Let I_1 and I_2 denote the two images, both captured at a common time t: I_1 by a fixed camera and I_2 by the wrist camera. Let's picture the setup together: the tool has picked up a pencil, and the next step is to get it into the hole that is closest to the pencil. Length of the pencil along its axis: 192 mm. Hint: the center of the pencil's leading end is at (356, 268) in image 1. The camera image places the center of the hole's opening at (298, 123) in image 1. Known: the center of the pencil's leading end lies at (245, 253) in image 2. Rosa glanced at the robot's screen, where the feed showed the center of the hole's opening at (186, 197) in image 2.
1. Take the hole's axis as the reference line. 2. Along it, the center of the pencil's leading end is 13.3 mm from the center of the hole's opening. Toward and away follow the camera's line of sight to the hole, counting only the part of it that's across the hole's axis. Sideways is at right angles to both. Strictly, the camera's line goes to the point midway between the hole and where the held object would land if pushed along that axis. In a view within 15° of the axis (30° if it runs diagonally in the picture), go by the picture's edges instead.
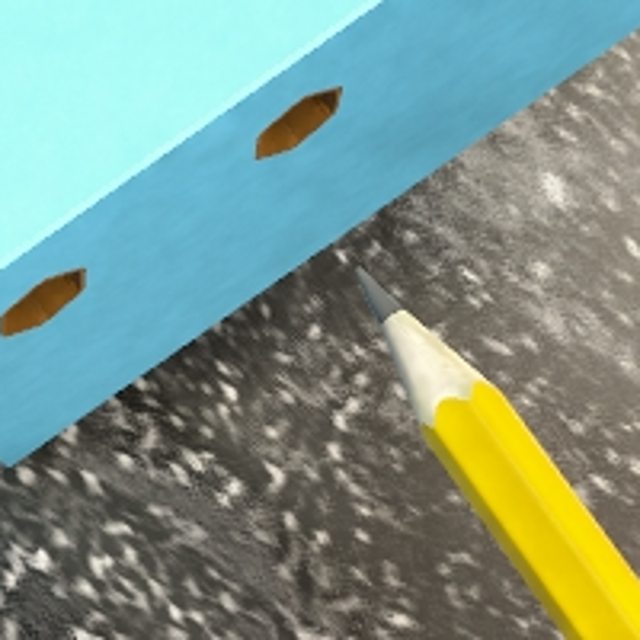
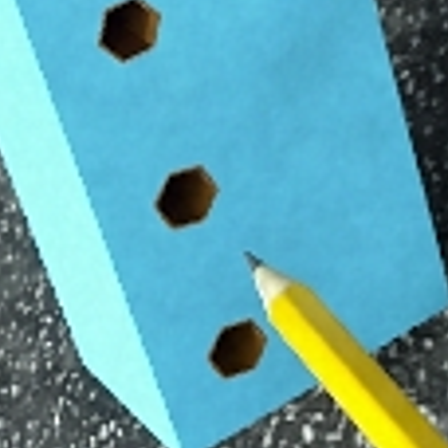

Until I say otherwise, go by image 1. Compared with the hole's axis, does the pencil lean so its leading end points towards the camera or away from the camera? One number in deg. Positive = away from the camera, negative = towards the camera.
6

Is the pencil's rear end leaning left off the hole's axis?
yes

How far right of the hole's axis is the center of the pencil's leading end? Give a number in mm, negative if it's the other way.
-3.7

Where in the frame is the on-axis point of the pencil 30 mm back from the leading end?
(568, 562)

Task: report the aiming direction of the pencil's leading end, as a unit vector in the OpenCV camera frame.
[-0.43, -0.73, 0.53]

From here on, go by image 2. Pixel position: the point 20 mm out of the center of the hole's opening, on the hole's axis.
(257, 254)

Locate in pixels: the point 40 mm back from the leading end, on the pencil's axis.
(381, 410)

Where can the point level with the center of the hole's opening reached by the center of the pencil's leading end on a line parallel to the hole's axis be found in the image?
(199, 215)

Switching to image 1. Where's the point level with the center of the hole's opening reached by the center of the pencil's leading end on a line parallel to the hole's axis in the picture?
(265, 150)
